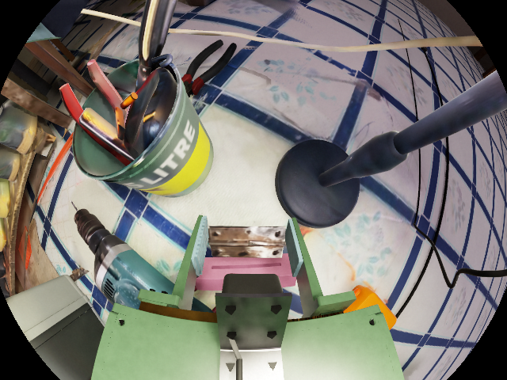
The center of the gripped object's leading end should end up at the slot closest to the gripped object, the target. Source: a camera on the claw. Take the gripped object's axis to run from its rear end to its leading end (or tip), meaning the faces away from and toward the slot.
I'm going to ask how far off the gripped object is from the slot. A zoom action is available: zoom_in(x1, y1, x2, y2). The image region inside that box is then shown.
zoom_in(160, 170, 300, 310)
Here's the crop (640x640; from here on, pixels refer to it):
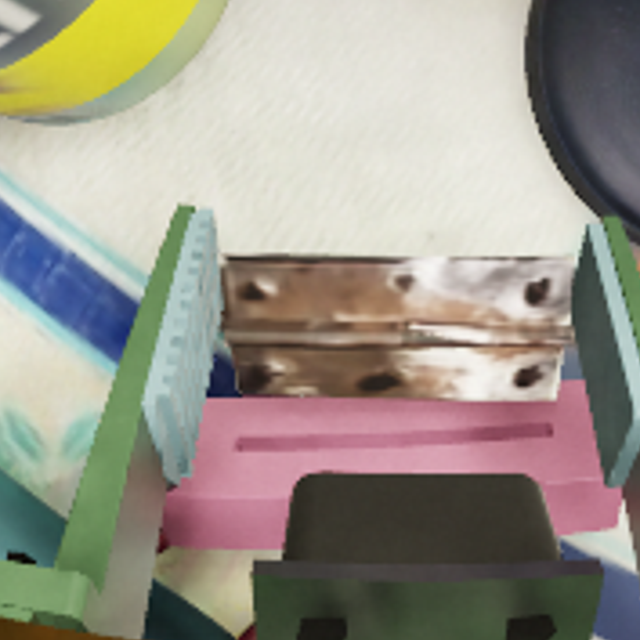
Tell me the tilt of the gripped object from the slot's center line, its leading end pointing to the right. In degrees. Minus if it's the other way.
-6
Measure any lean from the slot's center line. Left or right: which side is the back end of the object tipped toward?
Right
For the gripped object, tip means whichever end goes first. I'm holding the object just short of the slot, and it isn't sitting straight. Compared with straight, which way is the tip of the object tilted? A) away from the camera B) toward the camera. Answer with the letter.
A
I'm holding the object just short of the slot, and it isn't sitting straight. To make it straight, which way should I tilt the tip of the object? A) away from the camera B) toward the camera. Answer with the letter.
B
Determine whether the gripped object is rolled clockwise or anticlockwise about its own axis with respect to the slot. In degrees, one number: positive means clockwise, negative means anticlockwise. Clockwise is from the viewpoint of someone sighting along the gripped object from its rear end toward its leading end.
0
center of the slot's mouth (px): [391, 439]
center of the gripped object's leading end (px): [398, 398]
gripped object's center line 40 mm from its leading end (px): [407, 254]
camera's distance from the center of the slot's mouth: 20.3 cm
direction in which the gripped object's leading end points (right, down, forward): [-0.06, 0.90, 0.43]
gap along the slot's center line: 14.8 mm
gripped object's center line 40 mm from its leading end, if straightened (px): [385, 252]
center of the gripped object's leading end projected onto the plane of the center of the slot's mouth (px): [402, 442]
